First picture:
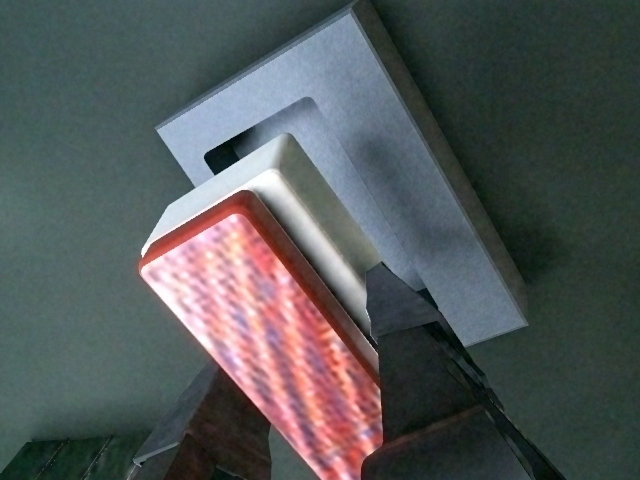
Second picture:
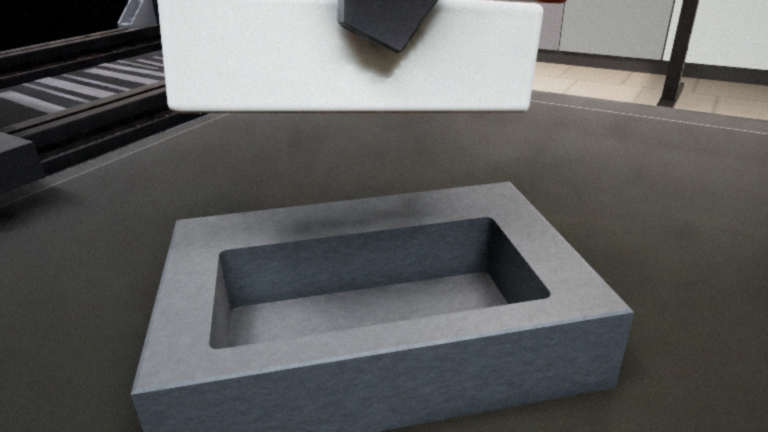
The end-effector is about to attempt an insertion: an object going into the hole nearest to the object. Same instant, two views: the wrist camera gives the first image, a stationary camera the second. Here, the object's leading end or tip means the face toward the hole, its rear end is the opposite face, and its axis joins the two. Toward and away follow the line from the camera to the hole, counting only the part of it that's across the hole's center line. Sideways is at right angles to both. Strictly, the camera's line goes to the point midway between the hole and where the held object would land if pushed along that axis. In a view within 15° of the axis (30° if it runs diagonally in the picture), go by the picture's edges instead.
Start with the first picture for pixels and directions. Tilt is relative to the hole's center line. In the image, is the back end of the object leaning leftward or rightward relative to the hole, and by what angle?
Rightward, 8°
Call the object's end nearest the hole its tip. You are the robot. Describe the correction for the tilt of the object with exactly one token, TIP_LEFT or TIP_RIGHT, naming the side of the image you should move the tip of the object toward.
TIP_RIGHT
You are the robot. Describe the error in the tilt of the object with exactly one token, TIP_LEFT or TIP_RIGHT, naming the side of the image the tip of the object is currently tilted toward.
TIP_LEFT
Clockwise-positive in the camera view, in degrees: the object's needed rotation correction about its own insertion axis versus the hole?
2°
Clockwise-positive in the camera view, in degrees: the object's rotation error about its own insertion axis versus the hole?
-2°
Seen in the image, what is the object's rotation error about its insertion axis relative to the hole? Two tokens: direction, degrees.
anticlockwise 2
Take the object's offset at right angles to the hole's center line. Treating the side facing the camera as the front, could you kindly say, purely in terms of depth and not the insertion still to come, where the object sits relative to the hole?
In front of it
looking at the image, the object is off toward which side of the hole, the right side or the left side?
the right side
